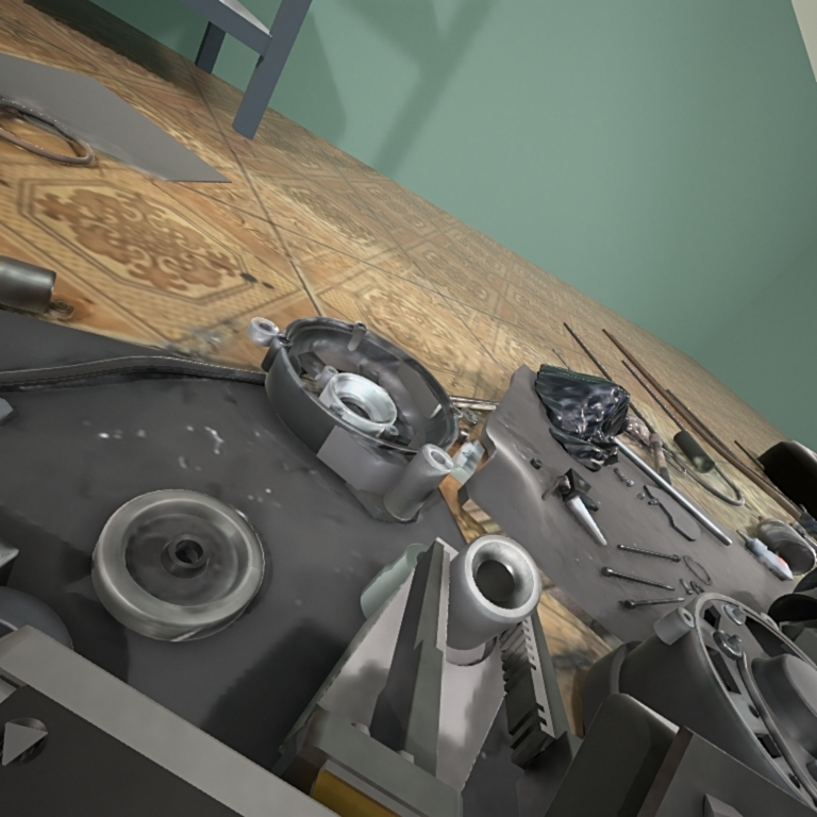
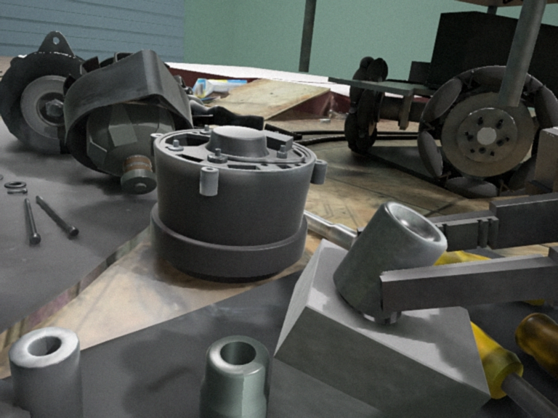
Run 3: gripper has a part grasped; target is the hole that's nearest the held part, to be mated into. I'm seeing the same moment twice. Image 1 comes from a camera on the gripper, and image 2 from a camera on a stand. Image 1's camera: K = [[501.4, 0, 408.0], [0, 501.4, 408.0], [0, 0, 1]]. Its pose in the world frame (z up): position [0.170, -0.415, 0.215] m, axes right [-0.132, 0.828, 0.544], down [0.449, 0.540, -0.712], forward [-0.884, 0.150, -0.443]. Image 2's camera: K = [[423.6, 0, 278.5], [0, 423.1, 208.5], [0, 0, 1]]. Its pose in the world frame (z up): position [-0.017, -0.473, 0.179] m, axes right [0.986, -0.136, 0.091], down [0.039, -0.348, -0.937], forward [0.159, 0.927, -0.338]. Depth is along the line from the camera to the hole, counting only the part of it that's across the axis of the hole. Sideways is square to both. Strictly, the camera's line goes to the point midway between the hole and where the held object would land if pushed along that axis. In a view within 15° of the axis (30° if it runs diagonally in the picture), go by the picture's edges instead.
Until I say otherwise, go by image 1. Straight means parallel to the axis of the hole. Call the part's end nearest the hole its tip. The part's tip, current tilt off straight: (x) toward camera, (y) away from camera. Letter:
y
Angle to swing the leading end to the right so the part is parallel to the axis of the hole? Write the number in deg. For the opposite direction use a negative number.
5
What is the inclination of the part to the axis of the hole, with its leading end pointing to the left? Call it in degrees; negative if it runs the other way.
5
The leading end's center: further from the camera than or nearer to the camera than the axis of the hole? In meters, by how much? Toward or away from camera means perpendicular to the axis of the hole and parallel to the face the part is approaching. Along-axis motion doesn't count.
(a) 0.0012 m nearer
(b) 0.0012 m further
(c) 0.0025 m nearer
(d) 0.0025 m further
d
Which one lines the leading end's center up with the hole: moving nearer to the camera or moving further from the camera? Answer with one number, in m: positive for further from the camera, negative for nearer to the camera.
-0.0025
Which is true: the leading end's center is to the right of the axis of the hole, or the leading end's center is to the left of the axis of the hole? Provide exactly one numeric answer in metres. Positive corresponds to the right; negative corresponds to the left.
-0.0028
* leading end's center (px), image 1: [458, 608]
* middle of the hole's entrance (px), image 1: [458, 621]
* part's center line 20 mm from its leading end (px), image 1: [482, 590]
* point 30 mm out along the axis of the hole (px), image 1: [493, 585]
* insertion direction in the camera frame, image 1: [-0.28, 0.66, 0.69]
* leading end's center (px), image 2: [363, 292]
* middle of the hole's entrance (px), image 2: [368, 294]
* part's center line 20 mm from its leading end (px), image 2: [392, 253]
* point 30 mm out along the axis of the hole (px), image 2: [409, 237]
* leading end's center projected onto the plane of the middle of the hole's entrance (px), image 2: [361, 294]
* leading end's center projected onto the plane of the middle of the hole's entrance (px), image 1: [457, 610]
